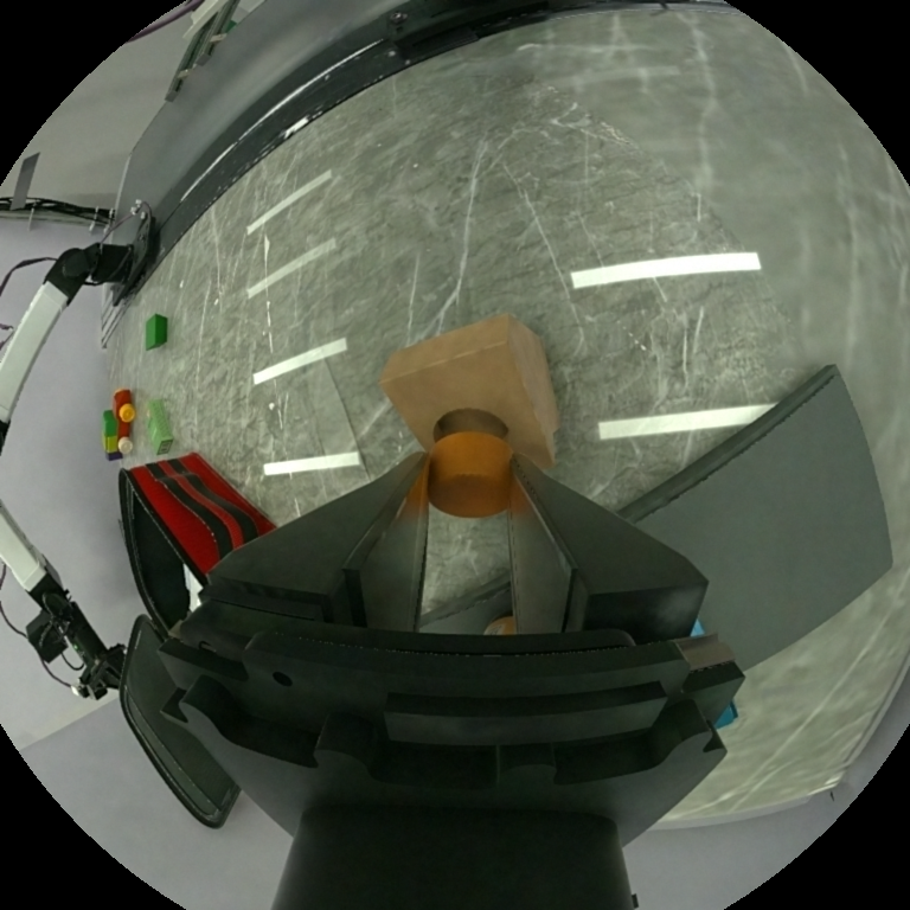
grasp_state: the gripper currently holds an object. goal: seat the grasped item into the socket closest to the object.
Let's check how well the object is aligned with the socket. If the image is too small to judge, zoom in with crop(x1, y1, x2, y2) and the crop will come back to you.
crop(380, 360, 570, 550)
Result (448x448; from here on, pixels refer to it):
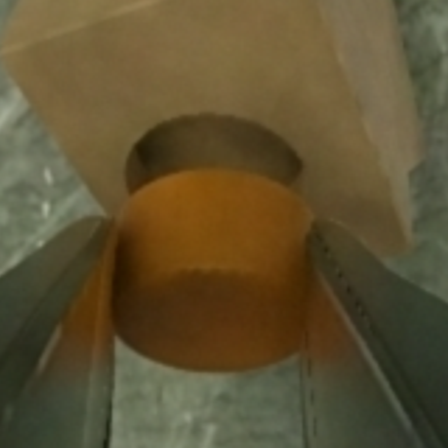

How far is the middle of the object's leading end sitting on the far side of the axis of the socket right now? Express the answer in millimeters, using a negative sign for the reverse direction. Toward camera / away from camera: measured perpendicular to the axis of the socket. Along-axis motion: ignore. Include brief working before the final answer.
Leading end at (216, 234), socket at (215, 184)
Gap along the axis ≈ 16.2 mm
Pushed straight in, it lands at (226, 157)
Its miss has a component of 28.2 px toward the camera
Scale that way ≈ 4.6 px/mm
Offset = 28.2 / 4.6 = 6.1 mm
So: -6.1

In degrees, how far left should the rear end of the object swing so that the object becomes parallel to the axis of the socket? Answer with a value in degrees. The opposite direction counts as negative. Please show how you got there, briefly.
Leading end at (216, 234)
10 mm back along its center line: (214, 294)
If it were straight, that would be at (209, 289)
The difference has a component of 6.4 px right
At about 7.47 px/mm, that's 6.4 / 7.47 = 0.9 mm
Its rear end leans asin(0.9 / 10) = 5° that way, so its leading end points left
So: 5

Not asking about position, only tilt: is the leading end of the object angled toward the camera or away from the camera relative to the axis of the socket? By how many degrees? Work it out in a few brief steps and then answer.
If it were straight, the object would be seen about 48° from end-on
It's seen about 54° from end-on
Its rear end leans 54 - 48 = 6° away from the camera, so its leading end points toward the camera
So: 6 deg toward
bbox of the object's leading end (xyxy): [116, 169, 315, 288]
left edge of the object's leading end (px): (116, 227)
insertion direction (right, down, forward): [0.13, -0.73, 0.67]
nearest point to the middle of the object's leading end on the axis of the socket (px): (204, 261)
